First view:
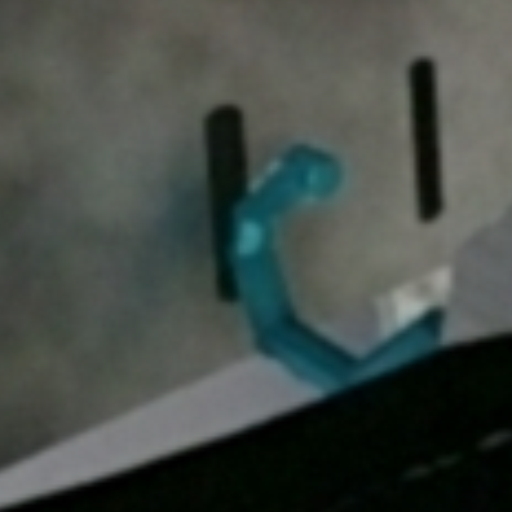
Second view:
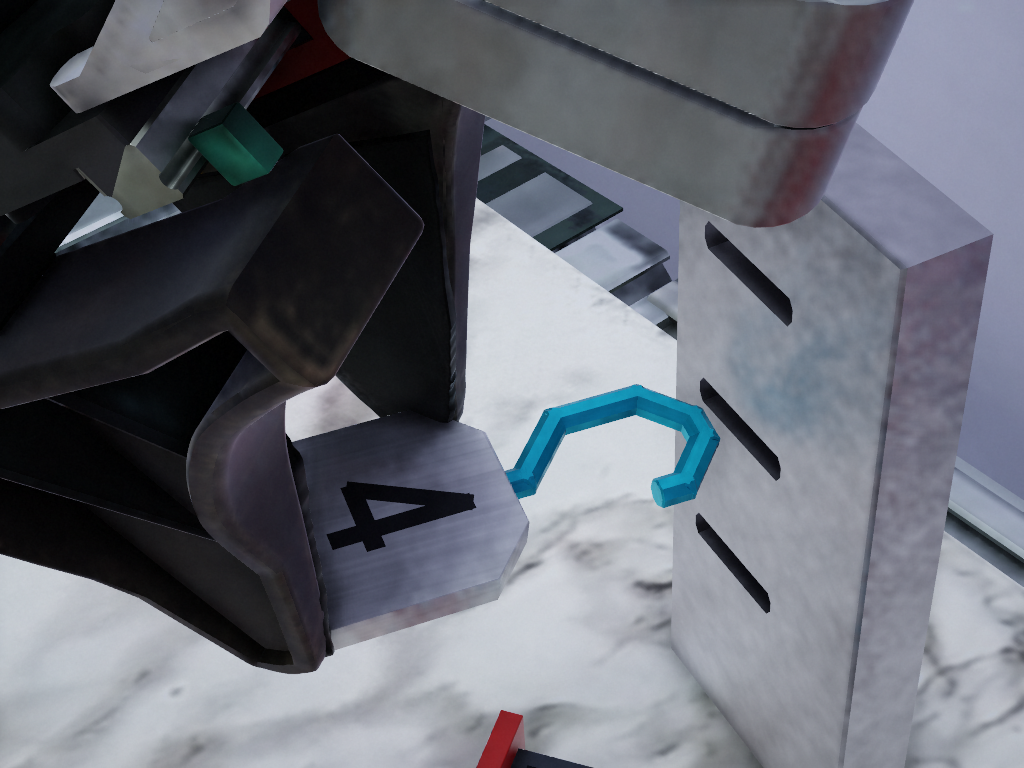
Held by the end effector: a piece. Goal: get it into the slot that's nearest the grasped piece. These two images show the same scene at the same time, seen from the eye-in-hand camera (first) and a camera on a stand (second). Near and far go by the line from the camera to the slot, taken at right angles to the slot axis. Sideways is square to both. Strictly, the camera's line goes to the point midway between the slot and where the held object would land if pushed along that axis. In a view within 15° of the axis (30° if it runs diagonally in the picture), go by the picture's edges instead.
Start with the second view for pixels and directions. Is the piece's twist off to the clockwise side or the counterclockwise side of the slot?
clockwise

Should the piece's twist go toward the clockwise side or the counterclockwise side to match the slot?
counterclockwise

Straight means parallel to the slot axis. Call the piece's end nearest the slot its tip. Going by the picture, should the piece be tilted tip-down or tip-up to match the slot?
tip-up

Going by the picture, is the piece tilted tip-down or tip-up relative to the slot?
tip-down

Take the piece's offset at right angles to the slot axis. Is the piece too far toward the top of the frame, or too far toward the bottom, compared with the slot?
Too far toward the top

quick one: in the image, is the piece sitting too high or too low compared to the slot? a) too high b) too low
a
